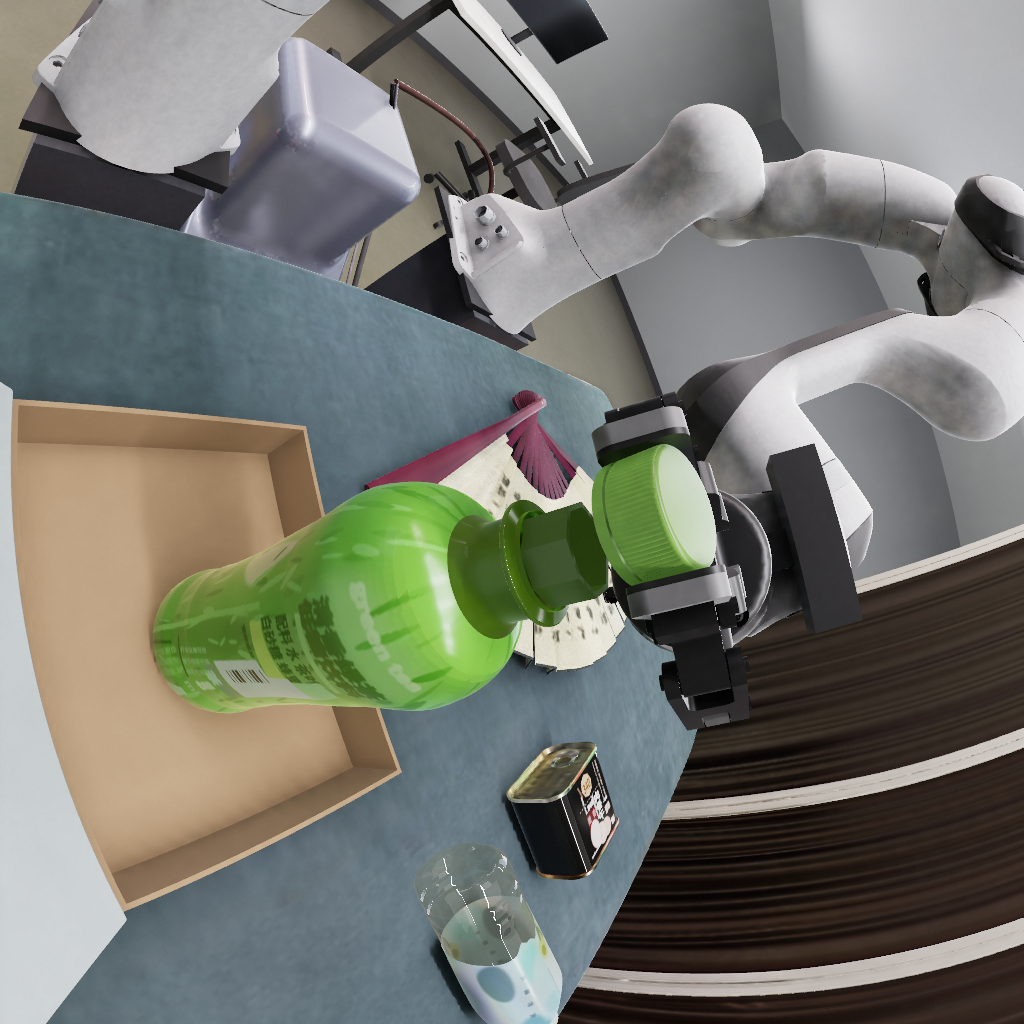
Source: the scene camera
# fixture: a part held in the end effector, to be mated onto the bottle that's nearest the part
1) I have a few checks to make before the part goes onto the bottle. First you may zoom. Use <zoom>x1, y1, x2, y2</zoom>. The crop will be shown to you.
<zoom>490, 380, 750, 640</zoom>
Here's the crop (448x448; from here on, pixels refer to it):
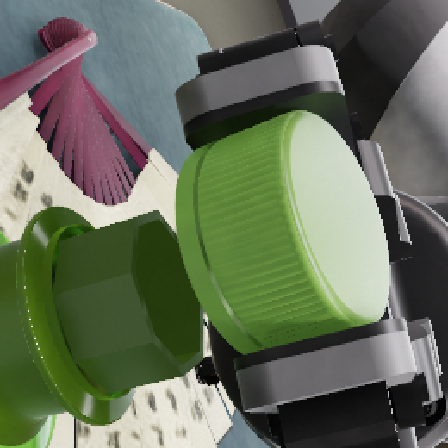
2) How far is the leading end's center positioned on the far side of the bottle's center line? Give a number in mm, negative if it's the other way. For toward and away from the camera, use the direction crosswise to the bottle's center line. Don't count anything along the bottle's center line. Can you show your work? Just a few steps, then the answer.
Leading end at (241, 251), bottle at (171, 290)
Gap along the axis ≈ 12.2 mm
Pushed straight on, it lands at (161, 274)
Its miss has a component of 5.1 px towards the camera
Scale that way ≈ 2.6 px/mm
Offset = 5.1 / 2.6 = 2.0 mm
=> -2.0
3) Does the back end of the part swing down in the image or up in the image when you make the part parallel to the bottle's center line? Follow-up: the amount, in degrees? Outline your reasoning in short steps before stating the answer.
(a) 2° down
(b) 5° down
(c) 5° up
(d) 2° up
Leading end at (241, 251)
10 mm back along its center line: (304, 229)
If it were straight, that would be at (310, 231)
The difference has a component of 2.9 px up in the image
At about 7.66 px/mm, that's 2.9 / 7.66 = 0.4 mm
Its back end leans asin(0.4 / 10) = 2° that way, so its leading end points down in the image
=> a
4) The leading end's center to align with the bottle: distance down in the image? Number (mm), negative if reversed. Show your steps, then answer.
Leading end at (241, 251), bottle at (171, 290)
Gap along the axis ≈ 12.2 mm
Pushed straight on, it lands at (161, 274)
Its miss has a component of 17.4 px up in the image
Scale that way ≈ 7.07 px/mm
Offset = 17.4 / 7.07 = 2.5 mm
=> 2.5
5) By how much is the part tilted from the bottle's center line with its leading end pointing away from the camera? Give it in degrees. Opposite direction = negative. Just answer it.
12
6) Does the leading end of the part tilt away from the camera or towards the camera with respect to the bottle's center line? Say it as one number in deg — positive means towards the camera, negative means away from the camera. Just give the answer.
-12
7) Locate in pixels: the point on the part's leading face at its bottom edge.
(274, 357)
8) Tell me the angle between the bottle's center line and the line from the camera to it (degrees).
69°
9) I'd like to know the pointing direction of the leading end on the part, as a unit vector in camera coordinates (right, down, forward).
[-0.70, 0.30, 0.64]
